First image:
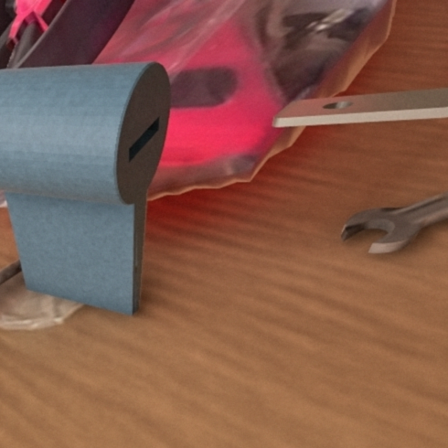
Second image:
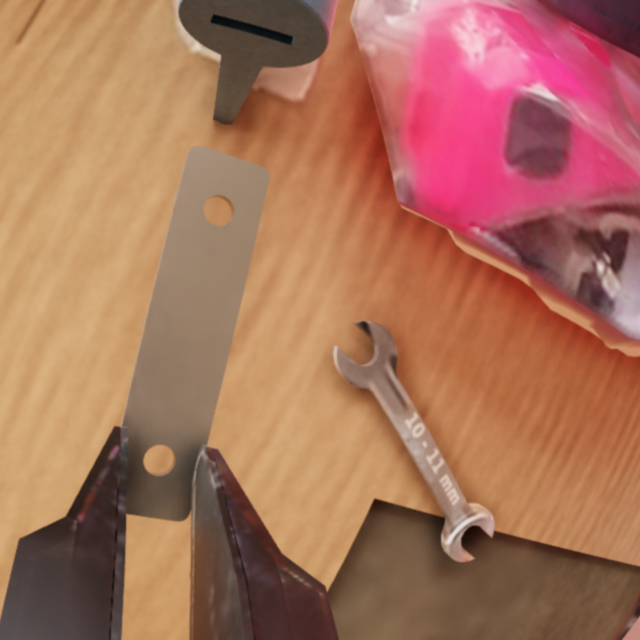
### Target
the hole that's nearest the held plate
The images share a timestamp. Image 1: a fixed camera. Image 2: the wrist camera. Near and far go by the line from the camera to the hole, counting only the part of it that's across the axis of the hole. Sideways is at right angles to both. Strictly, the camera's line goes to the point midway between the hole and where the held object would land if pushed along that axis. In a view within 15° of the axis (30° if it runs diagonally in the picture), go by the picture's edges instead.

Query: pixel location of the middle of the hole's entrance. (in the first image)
(144, 139)
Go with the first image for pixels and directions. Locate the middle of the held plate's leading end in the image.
(281, 113)
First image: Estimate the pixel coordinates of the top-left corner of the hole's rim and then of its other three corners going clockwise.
(159, 115), (158, 129), (128, 163), (128, 148)
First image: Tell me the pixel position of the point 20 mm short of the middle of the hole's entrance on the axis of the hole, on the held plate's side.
(217, 141)
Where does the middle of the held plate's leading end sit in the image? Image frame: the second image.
(230, 157)
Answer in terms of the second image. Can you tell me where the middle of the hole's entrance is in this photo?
(252, 29)
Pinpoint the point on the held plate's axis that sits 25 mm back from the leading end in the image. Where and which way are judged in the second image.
(200, 285)
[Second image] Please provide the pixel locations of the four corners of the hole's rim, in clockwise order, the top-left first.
(211, 14), (295, 37), (291, 45), (210, 22)
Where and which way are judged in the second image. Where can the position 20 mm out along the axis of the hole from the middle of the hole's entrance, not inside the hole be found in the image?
(230, 105)
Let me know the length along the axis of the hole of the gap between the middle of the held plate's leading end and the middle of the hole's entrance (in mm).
33
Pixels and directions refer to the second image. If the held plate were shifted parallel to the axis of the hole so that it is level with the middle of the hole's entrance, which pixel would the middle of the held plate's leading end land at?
(268, 19)
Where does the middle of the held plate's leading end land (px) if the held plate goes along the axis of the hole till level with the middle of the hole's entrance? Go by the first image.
(149, 112)
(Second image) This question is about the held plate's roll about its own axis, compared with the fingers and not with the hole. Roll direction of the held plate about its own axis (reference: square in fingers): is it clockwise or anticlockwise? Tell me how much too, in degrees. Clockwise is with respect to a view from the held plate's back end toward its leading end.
4° clockwise
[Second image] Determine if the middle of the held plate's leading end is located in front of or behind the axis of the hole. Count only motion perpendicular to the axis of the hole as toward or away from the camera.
in front
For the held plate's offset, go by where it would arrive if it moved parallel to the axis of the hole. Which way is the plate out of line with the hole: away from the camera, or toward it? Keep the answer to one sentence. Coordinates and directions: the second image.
It is out of line toward the camera.
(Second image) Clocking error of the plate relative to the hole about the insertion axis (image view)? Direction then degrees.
CW 11 deg
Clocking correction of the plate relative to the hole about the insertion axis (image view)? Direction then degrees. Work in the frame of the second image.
CCW 11 deg
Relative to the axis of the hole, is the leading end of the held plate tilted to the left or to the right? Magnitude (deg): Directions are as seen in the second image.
1° left
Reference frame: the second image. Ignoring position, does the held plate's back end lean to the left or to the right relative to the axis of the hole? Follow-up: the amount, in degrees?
1° right
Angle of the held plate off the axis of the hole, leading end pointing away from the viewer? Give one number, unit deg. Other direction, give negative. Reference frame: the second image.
4
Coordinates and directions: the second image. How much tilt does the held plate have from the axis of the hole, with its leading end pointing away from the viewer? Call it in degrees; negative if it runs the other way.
4
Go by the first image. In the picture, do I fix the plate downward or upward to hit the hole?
Fix it downward in the picture.
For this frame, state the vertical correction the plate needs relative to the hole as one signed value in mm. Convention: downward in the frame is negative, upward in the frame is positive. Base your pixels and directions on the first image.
-6 mm
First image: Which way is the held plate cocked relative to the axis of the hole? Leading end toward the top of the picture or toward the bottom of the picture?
down
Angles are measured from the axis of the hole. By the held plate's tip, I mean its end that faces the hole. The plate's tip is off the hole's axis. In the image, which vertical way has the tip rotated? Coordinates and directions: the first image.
Down
